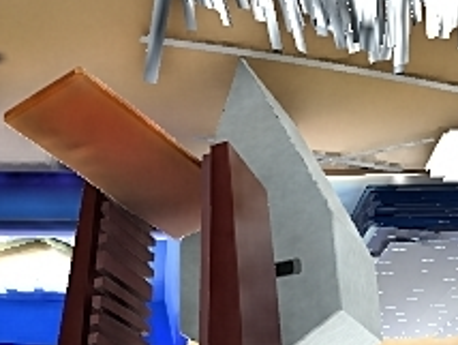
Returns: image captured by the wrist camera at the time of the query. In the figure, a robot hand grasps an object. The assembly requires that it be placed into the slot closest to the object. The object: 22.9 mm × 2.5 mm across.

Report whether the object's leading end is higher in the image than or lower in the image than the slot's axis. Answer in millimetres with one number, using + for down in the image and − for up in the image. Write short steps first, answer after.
Leading end at (214, 220), slot at (254, 274)
Gap along the axis ≈ 32.2 mm
Pushed straight in, it lands at (265, 259)
Its miss has a component of 12.5 px up in the image
Scale that way ≈ 3.28 px/mm
Offset = 12.5 / 3.28 = 3.8 mm
=> -3.8
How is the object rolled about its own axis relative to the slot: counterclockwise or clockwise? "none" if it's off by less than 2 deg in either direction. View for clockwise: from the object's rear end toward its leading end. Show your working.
Across its leading end, its midline runs from (175, 237) to (255, 203)
Matched to the slot, that would run from (174, 229) to (256, 210)
So it's rolled about 10° counterclockwise
=> counterclockwise
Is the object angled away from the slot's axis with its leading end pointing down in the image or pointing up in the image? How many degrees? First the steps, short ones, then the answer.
Leading end at (214, 220)
50 mm back along its center line: (90, 131)
If it were straight, that would be at (92, 129)
The difference has a component of 1.1 px down in the image
At about 4.5 px/mm, that's 1.1 / 4.5 = 0.2 mm
Its rear end leans asin(0.2 / 50) = 0° that way
=> 0 deg
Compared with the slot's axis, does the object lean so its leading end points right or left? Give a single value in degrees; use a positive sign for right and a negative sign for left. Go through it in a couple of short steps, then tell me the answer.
Leading end at (214, 220)
50 mm back along its center line: (90, 131)
If it were straight, that would be at (92, 129)
The difference has a component of 1.5 px left
At about 4.54 px/mm, that's 1.5 / 4.54 = 0.3 mm
Its rear end leans asin(0.3 / 50) = 0° that way
=> 0
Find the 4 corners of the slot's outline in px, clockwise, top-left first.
(216, 274), (293, 259), (294, 273), (216, 287)
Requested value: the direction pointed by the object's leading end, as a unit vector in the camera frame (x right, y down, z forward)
[0.56, 0.35, 0.75]
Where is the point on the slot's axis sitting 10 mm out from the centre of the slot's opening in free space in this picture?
(239, 264)
